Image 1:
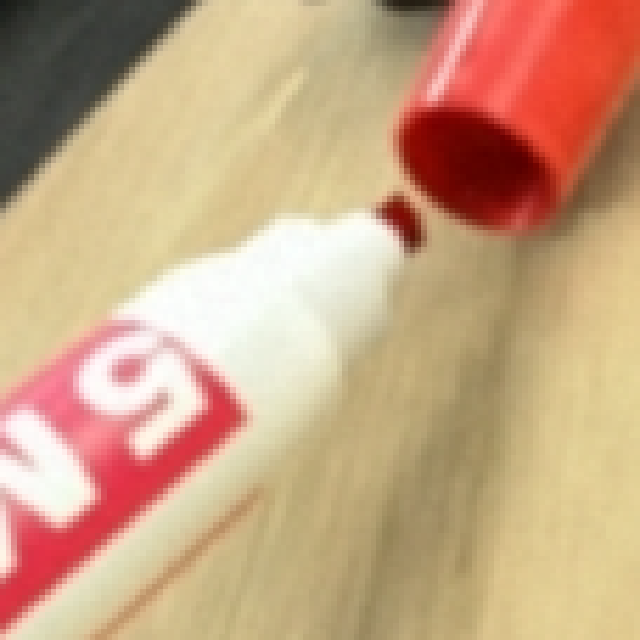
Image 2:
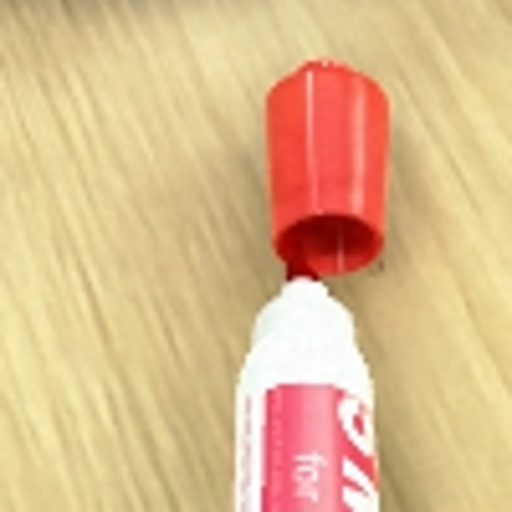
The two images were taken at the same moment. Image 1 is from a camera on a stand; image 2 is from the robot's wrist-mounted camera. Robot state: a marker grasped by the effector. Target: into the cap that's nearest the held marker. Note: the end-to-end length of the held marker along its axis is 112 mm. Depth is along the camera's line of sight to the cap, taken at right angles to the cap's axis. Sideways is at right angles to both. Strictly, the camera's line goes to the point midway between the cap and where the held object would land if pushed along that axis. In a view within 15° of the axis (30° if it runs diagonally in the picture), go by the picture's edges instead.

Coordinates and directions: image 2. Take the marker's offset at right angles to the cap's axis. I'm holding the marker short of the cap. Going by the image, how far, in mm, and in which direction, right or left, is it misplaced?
4.0 mm, left
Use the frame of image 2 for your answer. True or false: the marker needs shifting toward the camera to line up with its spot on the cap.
False
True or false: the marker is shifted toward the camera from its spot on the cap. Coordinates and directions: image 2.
True
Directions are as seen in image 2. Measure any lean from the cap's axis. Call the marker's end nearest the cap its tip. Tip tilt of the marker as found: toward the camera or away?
As found, the tip is tilted 16° away from the camera.
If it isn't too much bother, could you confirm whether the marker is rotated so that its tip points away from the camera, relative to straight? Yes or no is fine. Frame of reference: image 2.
Yes
